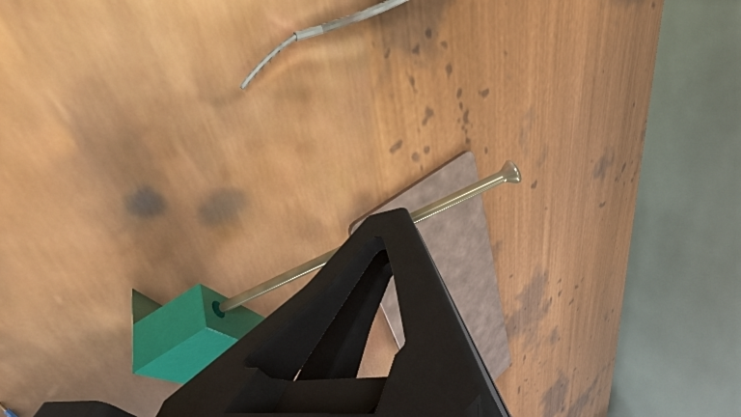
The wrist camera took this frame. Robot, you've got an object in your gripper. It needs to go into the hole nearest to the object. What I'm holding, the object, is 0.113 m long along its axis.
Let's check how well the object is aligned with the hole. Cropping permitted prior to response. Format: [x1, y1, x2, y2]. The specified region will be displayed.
[180, 250, 300, 370]
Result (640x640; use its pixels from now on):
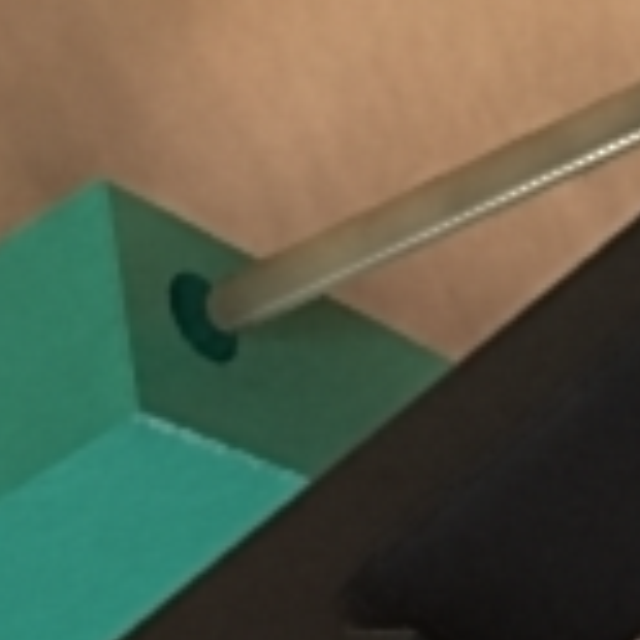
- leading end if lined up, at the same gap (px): (209, 313)
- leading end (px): (222, 308)
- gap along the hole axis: 0.5 mm
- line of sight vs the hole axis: 63°
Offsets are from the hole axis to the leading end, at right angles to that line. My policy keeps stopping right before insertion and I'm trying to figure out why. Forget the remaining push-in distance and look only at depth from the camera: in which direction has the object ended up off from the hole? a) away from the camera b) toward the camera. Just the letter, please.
a
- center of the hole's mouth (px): (203, 316)
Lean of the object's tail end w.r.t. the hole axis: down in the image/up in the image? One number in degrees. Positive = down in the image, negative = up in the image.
6
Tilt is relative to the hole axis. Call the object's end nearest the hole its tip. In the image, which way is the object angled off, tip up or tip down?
Tip up
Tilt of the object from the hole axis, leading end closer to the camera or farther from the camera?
farther
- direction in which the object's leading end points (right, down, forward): [-0.89, 0.43, 0.17]
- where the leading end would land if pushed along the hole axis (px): (217, 312)
